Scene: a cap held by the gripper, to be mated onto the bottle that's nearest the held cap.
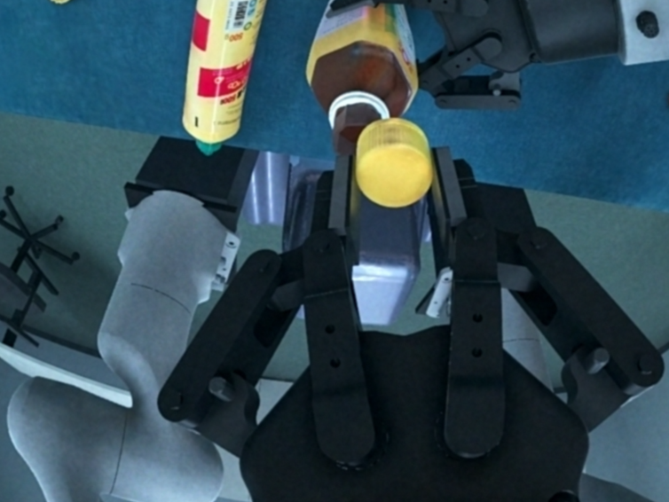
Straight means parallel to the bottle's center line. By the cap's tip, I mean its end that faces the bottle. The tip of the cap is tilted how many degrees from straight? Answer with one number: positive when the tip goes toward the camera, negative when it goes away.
-6.5°
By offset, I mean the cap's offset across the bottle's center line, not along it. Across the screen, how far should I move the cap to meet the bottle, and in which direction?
15 mm to the left
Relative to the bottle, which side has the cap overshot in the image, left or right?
Right
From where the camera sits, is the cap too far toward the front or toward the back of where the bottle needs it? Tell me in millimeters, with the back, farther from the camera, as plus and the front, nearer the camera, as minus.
-11 mm
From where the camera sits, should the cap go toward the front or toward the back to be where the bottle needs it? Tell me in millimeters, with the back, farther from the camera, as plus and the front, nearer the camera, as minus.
+11 mm
